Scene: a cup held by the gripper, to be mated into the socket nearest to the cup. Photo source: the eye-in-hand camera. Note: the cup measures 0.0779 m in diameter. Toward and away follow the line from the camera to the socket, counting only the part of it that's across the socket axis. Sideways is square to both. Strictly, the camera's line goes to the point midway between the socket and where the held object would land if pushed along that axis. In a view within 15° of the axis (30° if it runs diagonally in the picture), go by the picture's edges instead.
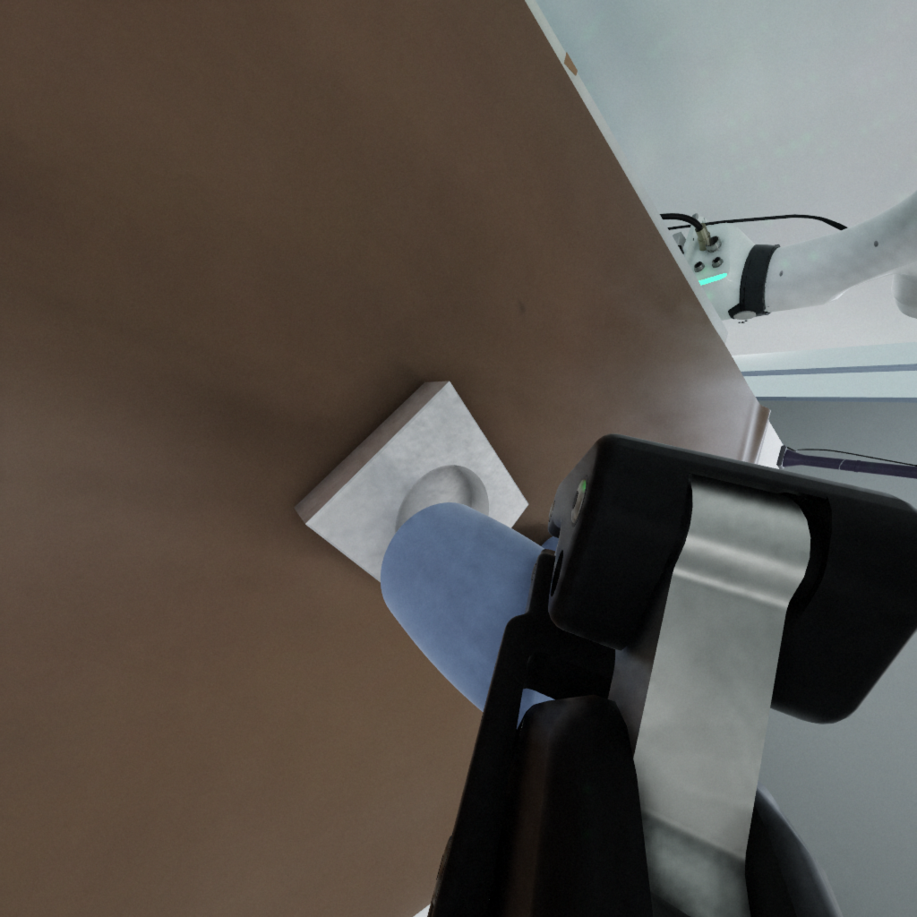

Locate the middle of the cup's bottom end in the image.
(442, 564)
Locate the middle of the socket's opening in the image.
(446, 520)
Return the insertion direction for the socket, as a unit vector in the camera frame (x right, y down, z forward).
[-0.59, -0.16, 0.79]
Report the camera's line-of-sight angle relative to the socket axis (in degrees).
39.9°
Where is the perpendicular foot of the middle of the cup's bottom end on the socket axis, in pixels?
(472, 534)
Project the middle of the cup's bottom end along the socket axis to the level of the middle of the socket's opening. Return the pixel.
(417, 546)
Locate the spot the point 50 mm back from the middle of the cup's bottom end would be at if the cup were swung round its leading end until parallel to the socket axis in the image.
(498, 606)
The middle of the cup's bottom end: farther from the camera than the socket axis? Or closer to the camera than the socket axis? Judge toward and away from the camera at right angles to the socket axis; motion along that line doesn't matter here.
Closer
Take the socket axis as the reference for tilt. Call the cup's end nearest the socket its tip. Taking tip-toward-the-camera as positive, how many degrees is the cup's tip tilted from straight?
-7.2 degrees
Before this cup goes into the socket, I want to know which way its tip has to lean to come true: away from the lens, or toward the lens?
Toward the lens
